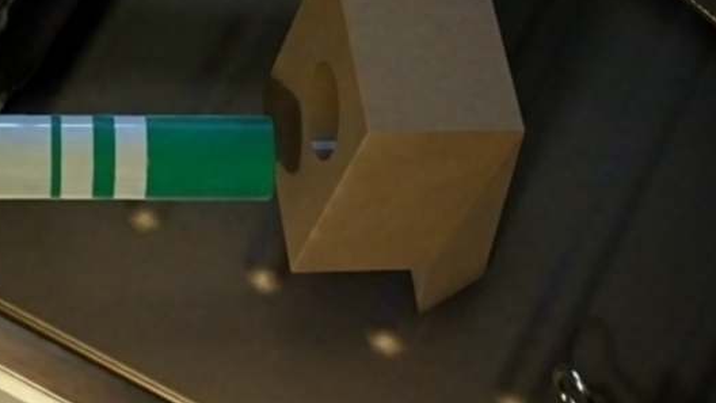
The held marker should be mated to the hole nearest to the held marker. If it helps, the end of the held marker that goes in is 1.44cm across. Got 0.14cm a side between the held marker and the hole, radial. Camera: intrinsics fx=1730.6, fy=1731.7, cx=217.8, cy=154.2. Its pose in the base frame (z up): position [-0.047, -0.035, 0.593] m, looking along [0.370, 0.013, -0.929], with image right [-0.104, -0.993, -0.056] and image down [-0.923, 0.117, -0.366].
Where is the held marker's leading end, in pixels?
(270, 158)

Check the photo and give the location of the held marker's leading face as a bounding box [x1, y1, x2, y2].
[264, 116, 276, 199]

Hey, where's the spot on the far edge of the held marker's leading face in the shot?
(264, 157)

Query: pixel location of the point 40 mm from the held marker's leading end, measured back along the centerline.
(37, 156)

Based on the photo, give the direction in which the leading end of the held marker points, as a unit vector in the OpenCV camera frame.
[0.99, 0.01, 0.11]

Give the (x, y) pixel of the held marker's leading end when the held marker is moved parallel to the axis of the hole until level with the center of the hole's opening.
(312, 157)

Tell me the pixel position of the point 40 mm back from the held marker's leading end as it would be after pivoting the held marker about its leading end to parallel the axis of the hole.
(40, 160)

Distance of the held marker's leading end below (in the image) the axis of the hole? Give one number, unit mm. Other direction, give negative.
8.0

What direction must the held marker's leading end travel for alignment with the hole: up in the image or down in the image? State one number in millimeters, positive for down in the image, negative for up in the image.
-8.0

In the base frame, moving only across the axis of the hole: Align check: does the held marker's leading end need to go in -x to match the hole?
no

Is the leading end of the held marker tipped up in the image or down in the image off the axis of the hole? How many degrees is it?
down, 1 degree

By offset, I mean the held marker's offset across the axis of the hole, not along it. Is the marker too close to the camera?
No.

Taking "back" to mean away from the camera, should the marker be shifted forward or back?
forward

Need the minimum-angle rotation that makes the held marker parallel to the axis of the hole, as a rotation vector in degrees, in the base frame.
[7, -1, 4]

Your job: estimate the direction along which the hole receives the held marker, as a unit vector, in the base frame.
[0.00, -0.96, -0.28]

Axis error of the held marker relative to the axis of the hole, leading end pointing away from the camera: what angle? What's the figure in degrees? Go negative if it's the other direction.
-8

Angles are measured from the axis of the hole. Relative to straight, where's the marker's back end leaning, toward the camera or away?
It's leaning away from the camera.

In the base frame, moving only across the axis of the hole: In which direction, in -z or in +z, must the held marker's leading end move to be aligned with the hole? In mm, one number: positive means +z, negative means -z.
8.4
